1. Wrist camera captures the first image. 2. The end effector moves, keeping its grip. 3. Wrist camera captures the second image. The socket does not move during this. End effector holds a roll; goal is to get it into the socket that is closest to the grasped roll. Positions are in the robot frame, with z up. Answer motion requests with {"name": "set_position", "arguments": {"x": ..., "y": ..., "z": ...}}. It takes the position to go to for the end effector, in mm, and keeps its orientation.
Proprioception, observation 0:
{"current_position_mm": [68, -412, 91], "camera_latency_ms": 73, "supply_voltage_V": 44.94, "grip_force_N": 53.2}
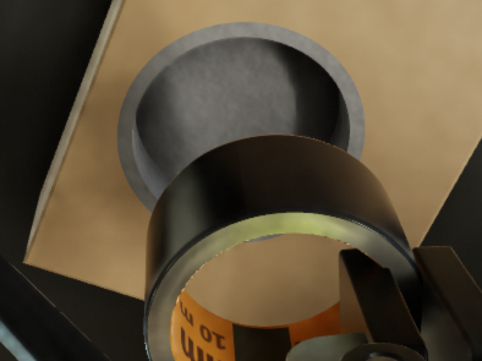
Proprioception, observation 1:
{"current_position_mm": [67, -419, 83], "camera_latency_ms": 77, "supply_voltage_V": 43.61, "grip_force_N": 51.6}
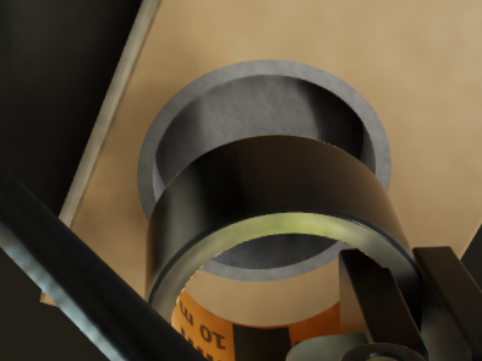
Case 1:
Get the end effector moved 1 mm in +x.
{"name": "set_position", "arguments": {"x": 68, "y": -419, "z": 83}}
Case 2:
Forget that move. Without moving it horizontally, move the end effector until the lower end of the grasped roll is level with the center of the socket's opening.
{"name": "set_position", "arguments": {"x": 67, "y": -419, "z": 51}}
